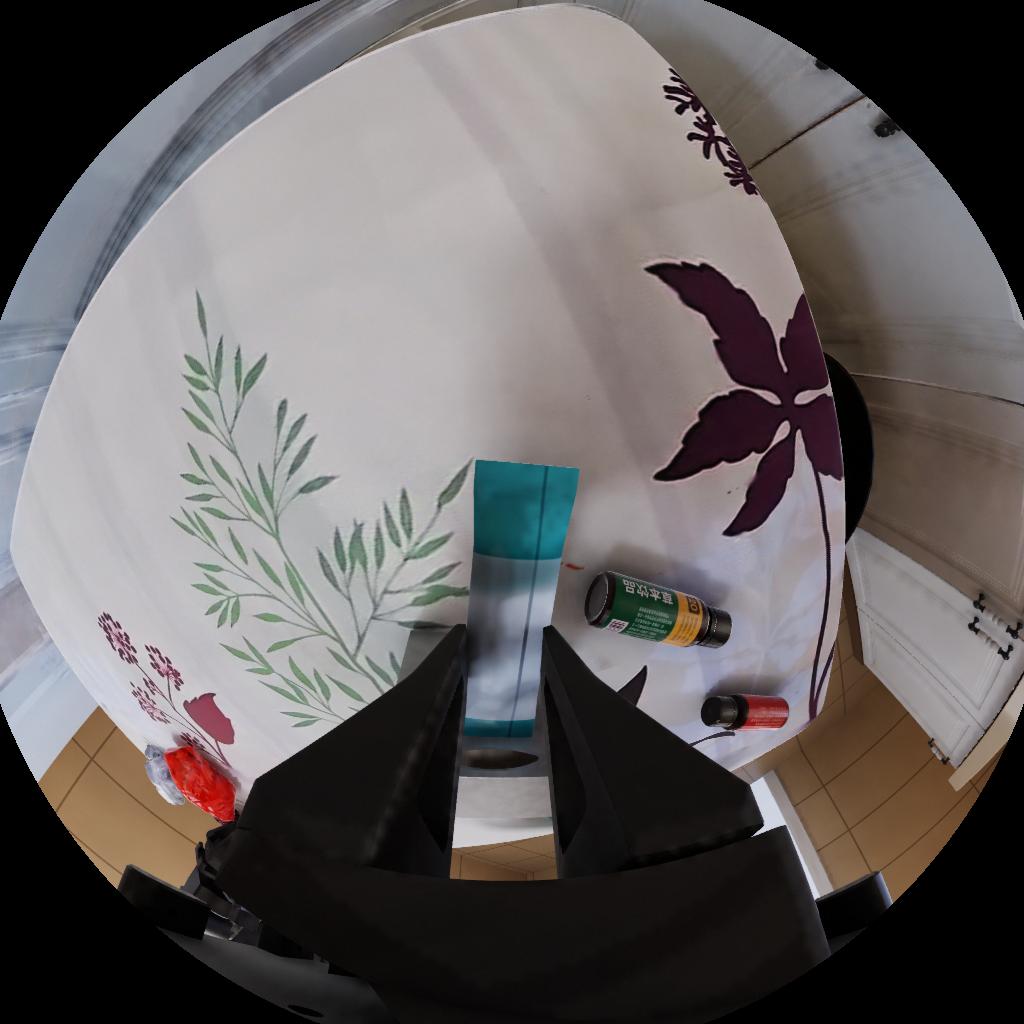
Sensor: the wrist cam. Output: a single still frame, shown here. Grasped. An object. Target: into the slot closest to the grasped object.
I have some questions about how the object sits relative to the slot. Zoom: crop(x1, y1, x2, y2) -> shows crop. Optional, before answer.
crop(320, 440, 720, 840)
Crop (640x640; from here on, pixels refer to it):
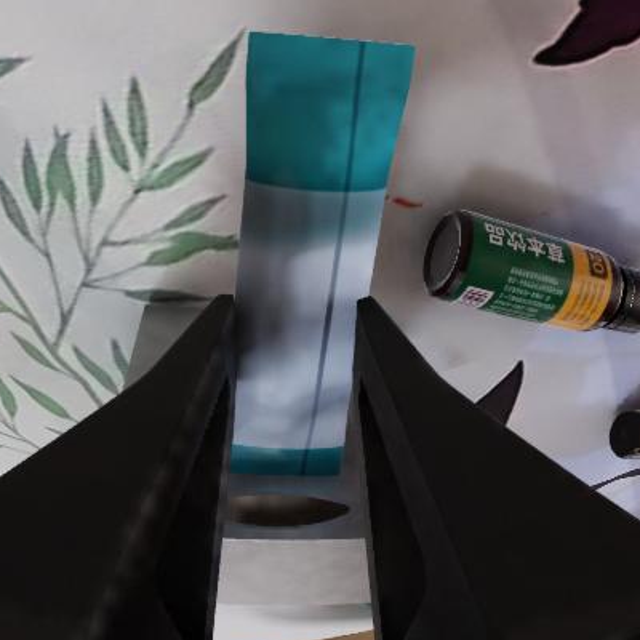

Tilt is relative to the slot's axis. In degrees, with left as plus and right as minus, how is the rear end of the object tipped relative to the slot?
-2°

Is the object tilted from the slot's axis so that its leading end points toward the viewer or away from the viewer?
Toward

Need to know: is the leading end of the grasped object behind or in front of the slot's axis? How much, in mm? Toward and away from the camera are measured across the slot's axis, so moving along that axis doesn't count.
Behind, 10 mm

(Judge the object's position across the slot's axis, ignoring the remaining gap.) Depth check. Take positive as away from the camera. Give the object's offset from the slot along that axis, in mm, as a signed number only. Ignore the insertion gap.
+10

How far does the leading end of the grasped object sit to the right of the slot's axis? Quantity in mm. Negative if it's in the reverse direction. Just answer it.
0

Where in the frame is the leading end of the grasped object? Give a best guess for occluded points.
(281, 474)

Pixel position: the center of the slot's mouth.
(277, 510)

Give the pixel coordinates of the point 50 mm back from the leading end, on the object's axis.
(304, 289)

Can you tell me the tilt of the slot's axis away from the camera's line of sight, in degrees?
32°

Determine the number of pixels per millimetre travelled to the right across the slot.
4.8

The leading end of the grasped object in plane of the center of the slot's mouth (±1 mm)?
Yes

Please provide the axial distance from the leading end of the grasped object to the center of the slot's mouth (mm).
1 mm

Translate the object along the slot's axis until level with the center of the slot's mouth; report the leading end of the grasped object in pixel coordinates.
(281, 476)

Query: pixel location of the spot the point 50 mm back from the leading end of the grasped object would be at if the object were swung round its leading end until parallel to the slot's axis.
(295, 300)
